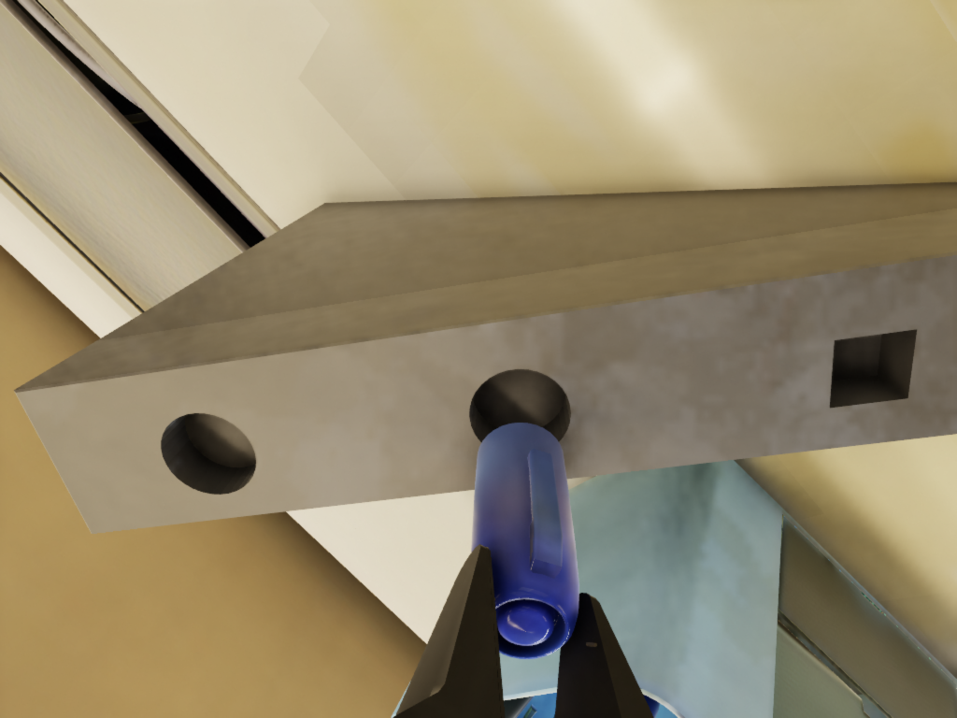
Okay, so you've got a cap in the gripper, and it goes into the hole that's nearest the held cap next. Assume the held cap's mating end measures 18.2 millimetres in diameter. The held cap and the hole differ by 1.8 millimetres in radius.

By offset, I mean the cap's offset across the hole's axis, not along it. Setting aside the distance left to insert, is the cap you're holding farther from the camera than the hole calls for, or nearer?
Farther
